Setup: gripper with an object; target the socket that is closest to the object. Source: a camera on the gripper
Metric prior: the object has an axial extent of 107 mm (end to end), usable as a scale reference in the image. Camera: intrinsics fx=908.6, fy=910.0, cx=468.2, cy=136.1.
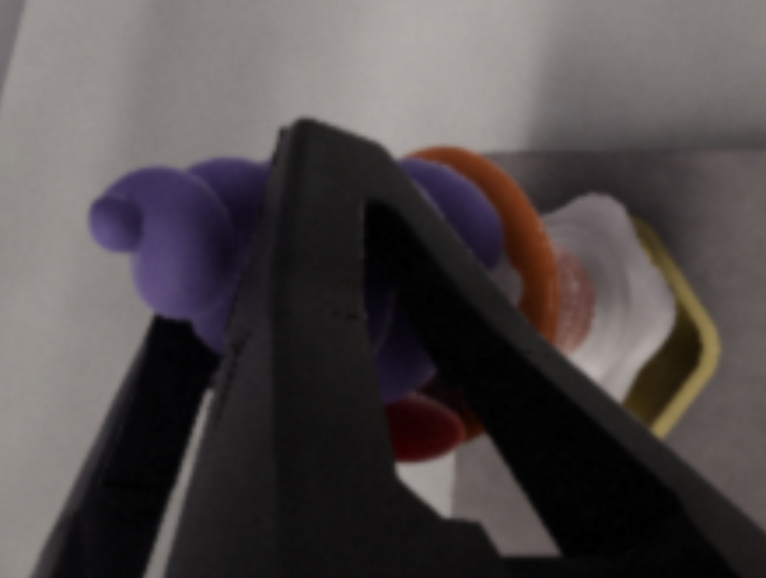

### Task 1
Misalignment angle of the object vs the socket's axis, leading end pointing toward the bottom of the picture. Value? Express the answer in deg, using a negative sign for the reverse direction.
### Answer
1

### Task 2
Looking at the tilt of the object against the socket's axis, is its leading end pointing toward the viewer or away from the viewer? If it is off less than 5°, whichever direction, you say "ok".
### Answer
toward
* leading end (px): (580, 303)
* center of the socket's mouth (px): (595, 336)
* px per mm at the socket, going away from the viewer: 4.5
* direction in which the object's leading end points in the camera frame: [0.66, 0.15, 0.74]
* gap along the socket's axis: 7.5 mm
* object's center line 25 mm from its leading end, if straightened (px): (521, 303)
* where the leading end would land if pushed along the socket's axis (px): (595, 303)
